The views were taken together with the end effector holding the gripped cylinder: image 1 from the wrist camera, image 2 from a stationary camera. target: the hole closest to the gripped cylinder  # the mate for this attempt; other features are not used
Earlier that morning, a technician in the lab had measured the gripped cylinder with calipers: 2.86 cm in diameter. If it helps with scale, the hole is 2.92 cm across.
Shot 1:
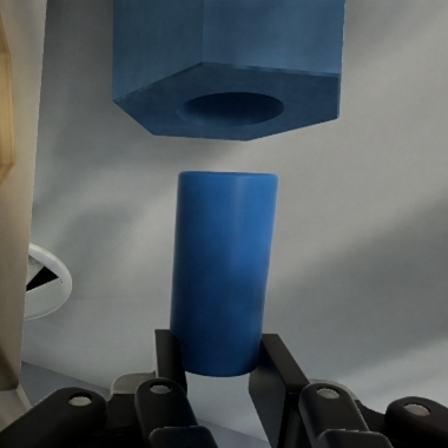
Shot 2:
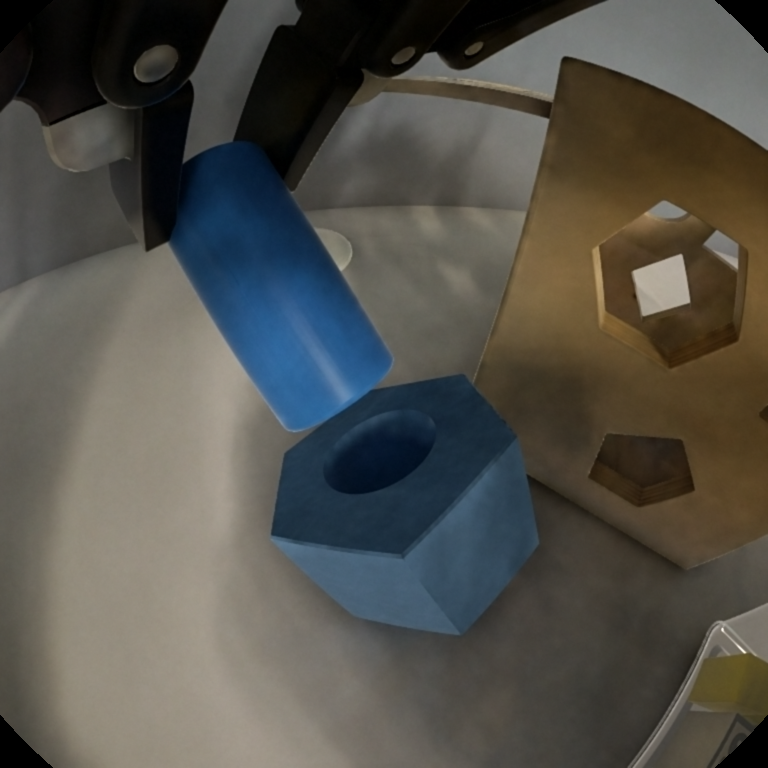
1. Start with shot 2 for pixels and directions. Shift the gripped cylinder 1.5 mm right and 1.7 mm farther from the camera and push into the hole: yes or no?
No. That move goes the wrong way. Tilt the gripped cylinder's back end 5° right and 11° closer to the camera, pivoting on its leading end. Shift the gripped cylinder 1.5 mm right and 1.7 mm closer to the camera. Then push it straight in.
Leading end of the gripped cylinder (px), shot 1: (228,172)
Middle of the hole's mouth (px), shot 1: (229,111)
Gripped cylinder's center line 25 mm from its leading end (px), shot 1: (220,259)
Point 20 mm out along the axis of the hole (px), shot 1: (227,185)
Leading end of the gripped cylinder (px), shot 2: (340,394)
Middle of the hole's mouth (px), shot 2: (377,447)
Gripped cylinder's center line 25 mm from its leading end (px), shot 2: (277,298)
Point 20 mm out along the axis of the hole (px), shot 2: (339,378)
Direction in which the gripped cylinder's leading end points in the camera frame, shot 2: [0.51, 0.82, 0.25]
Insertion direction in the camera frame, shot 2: [0.39, 0.82, 0.42]
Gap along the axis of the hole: 15.9 mm
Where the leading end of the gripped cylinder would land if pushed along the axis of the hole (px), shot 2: (370,447)
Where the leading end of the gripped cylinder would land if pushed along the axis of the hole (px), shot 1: (230,113)
